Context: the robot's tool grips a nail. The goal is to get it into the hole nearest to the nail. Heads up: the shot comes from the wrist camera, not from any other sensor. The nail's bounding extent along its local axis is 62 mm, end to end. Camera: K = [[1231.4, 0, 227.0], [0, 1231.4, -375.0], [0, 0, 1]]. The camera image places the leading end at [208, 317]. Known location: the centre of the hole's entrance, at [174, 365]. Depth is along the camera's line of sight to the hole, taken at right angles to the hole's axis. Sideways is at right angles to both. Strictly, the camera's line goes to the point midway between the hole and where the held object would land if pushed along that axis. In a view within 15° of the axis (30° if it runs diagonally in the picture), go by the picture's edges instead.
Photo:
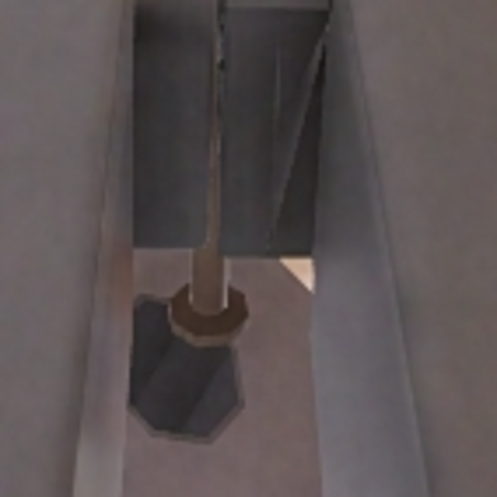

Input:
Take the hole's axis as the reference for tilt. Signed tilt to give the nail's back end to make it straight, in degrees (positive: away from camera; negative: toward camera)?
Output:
-2°
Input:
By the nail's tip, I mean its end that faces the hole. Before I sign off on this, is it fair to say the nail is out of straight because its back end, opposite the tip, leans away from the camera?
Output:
Yes
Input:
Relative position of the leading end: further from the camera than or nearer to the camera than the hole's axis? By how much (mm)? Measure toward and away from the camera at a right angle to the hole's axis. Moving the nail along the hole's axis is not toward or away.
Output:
0 mm
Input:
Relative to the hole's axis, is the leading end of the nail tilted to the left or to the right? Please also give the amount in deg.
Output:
Right, 25°
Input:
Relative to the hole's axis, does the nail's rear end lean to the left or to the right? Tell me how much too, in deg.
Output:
Left, 25°
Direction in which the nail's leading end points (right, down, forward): [-0.03, 0.99, 0.17]
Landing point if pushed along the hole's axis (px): [178, 366]
